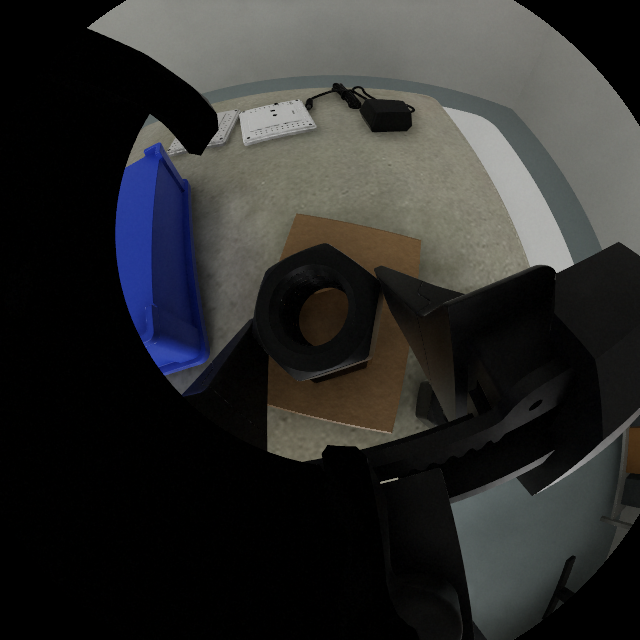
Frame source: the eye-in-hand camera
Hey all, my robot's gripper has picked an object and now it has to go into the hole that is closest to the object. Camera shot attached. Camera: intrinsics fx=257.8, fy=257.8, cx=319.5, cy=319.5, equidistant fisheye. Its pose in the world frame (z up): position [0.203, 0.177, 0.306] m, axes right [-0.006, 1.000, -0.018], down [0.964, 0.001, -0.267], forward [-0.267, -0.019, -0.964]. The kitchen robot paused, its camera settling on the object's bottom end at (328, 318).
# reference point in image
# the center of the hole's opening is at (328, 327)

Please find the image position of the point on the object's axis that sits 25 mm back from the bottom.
(313, 310)

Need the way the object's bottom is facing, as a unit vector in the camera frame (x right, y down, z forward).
[0.29, 0.15, 0.95]

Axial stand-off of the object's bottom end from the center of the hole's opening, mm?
Unclear when looking along the axis: probably 7 to 23 mm. A side view would settle it.

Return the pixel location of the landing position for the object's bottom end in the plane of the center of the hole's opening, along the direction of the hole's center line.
(327, 325)

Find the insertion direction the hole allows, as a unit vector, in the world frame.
[0.00, 0.00, -1.00]

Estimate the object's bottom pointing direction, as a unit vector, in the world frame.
[-0.11, 0.27, -0.96]

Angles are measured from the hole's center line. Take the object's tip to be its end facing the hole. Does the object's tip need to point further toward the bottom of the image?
Yes

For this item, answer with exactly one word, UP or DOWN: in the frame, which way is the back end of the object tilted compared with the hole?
DOWN

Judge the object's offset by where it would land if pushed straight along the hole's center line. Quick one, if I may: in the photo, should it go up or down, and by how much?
Down, 1.1 mm

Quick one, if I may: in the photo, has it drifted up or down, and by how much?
Up, 1.1 mm

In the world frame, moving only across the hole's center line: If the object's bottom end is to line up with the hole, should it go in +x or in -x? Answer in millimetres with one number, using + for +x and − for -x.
+1.1
